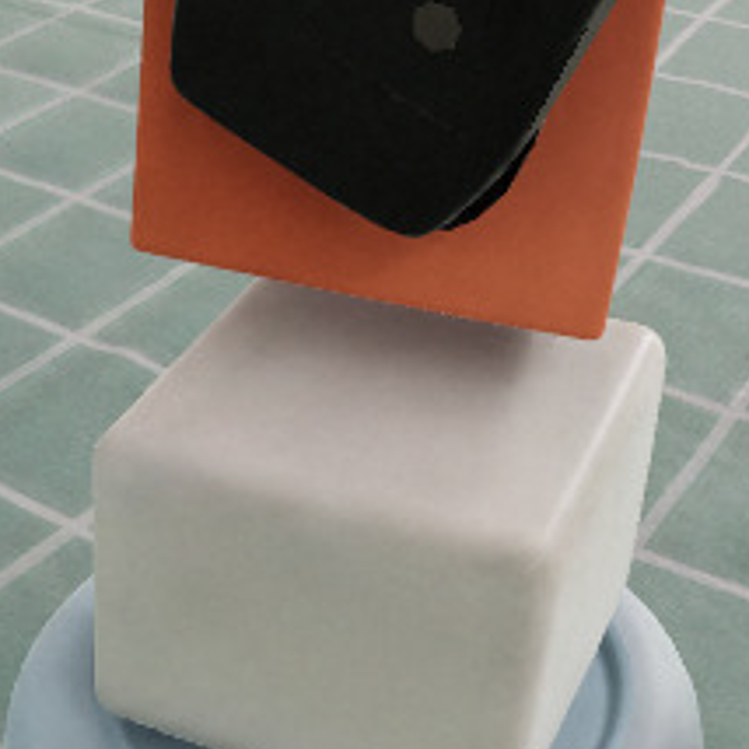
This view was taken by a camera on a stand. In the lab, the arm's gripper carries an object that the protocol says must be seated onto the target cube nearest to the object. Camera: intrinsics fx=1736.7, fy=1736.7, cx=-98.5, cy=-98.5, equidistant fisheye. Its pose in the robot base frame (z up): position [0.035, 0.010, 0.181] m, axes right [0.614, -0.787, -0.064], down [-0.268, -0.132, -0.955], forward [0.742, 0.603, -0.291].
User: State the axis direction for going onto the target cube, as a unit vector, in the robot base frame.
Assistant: [0.00, 0.00, -1.00]
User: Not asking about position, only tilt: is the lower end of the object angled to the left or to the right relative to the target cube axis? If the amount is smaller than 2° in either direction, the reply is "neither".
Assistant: Left
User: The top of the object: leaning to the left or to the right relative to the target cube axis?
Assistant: Right
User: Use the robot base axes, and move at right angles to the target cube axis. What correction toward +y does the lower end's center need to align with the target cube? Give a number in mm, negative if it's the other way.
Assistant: -6
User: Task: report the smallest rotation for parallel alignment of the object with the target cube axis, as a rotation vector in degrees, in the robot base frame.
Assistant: [-4, -1, 0]
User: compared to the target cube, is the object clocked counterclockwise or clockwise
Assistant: counterclockwise
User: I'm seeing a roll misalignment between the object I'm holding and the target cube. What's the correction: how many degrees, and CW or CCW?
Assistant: 9.6° CW
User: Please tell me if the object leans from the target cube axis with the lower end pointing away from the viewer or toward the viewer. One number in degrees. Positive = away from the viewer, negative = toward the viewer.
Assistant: 0.7
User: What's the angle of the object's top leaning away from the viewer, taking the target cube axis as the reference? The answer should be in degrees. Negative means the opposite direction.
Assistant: -0.7
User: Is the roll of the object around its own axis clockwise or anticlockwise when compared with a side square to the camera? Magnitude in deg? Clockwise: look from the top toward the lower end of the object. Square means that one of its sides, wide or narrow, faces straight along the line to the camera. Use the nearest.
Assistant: Clockwise, 7.4°
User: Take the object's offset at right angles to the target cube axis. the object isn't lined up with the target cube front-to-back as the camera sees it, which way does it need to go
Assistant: forward, toward the camera
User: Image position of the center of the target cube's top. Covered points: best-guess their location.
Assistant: [398, 379]
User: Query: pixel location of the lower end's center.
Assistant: [405, 193]
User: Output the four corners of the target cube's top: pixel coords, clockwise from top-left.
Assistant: [282, 237], [670, 320], [549, 566], [87, 435]
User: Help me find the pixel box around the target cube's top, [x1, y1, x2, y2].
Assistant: [87, 237, 670, 566]
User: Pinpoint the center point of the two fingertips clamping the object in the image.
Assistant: [395, 39]
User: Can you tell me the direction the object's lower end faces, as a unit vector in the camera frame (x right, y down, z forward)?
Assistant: [0.00, 0.95, 0.32]
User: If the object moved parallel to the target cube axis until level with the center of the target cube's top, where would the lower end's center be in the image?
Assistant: [401, 268]
